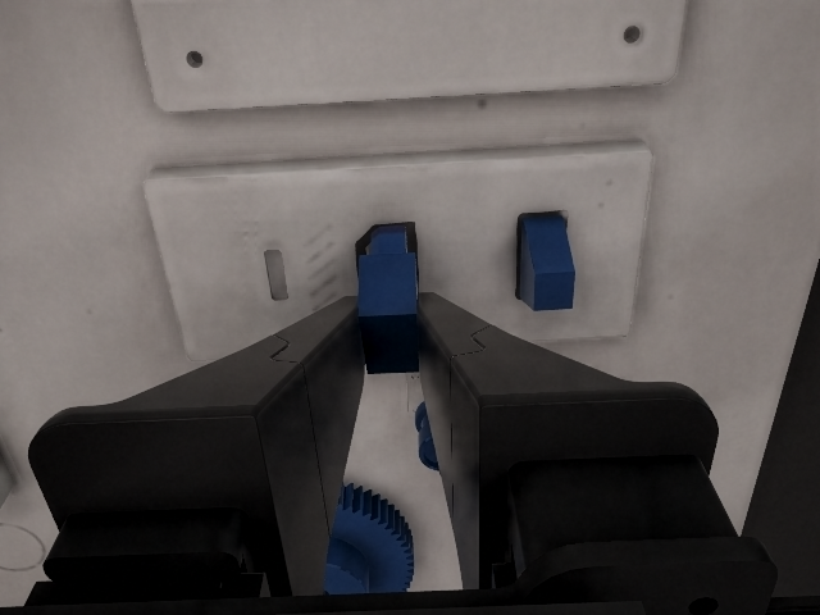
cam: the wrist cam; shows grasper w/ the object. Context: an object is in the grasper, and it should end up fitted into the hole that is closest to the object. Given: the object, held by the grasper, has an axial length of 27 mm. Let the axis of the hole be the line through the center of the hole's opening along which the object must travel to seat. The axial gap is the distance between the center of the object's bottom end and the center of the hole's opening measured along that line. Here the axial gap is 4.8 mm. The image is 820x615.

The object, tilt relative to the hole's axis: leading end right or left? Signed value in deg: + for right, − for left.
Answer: 0.5
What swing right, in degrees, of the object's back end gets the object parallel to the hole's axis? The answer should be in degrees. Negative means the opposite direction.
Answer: 0.5
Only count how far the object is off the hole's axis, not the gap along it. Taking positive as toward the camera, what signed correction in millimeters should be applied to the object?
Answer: -7 mm
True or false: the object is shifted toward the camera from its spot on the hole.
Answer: True
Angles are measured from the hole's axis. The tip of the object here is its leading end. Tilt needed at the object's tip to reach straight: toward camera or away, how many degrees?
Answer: Away, 20.0°
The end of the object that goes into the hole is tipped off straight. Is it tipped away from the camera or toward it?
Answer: toward
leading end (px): (390, 251)
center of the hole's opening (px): (387, 267)
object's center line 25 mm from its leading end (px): (390, 338)
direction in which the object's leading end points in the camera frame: [-0.02, -0.78, 0.62]
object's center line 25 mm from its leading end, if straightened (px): (391, 307)
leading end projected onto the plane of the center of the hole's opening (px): (390, 242)
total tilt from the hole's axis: 20.0 degrees
